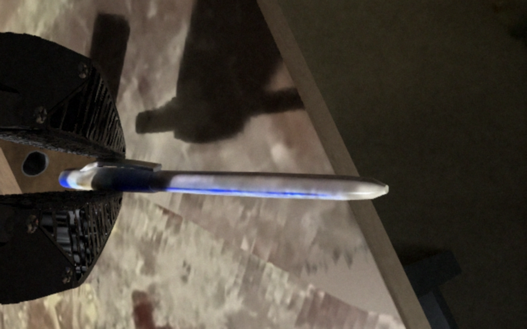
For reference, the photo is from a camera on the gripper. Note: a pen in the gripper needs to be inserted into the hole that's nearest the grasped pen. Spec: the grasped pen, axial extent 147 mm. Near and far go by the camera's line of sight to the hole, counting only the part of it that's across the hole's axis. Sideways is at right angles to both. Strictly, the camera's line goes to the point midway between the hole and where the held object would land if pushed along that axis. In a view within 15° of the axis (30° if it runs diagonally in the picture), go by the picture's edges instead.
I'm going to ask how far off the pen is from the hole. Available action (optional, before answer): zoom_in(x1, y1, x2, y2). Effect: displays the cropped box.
zoom_in(0, 110, 150, 260)
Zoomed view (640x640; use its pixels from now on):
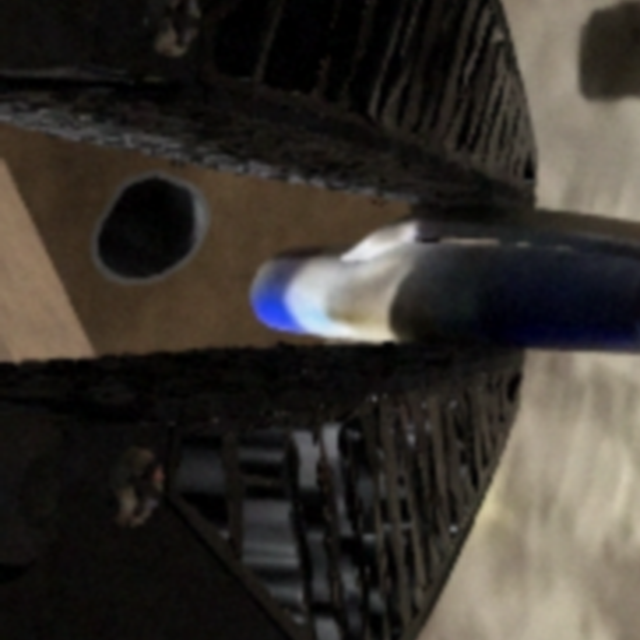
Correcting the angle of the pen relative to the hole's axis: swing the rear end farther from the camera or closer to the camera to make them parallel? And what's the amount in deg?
Farther, 11 degrees
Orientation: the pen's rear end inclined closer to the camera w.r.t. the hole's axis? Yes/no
Yes
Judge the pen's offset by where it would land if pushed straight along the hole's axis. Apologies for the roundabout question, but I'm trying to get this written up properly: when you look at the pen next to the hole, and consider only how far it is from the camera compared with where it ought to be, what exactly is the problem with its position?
It's too far from the camera
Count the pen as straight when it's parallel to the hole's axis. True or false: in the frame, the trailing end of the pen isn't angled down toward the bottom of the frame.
True
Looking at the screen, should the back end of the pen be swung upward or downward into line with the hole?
downward
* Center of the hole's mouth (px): (151, 231)
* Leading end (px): (283, 287)
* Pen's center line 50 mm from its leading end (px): (601, 301)
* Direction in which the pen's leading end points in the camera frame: [-0.79, -0.01, 0.61]
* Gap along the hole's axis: 19.0 mm
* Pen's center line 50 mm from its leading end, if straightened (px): (618, 454)
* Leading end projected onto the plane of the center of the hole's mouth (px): (176, 234)
